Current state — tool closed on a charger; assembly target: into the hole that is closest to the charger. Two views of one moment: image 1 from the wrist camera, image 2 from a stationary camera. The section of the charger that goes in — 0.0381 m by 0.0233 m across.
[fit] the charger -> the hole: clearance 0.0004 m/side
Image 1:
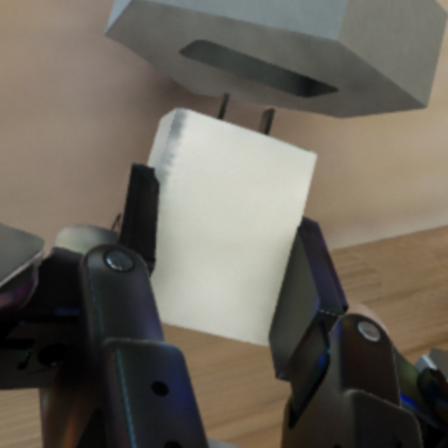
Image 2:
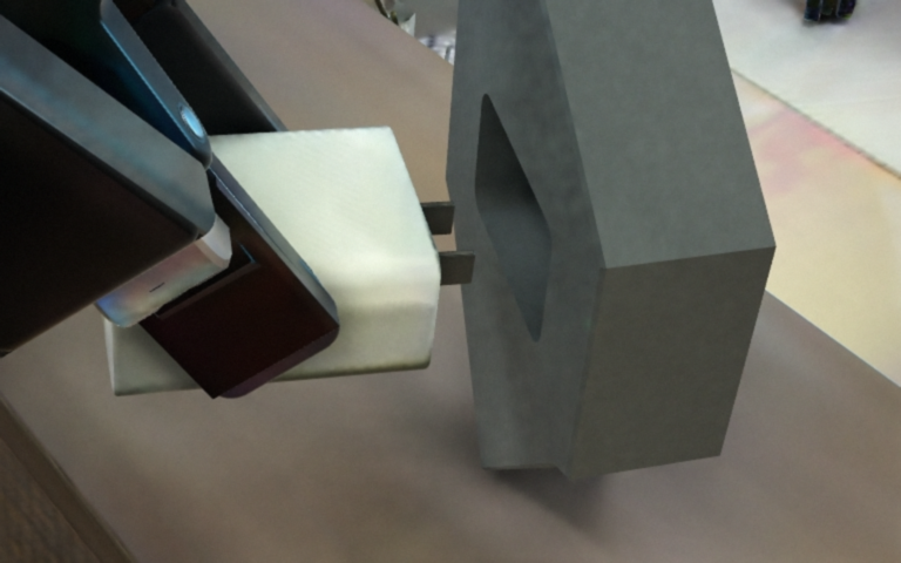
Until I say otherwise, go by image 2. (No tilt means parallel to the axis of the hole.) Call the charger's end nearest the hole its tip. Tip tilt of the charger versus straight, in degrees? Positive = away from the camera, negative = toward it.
+2°

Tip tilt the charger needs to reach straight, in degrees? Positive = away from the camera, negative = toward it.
-2°

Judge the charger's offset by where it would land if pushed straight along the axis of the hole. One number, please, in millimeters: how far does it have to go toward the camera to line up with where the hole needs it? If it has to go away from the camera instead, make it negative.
+2 mm

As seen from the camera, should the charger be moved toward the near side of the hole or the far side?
near

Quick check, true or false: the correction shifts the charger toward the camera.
True

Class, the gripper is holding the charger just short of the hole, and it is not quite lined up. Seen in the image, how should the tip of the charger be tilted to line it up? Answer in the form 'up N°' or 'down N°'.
up 3°

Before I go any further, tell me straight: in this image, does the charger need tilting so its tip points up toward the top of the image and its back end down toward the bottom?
Yes

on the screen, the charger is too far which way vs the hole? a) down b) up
a

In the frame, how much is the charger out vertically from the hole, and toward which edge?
3 mm, toward the bottom edge
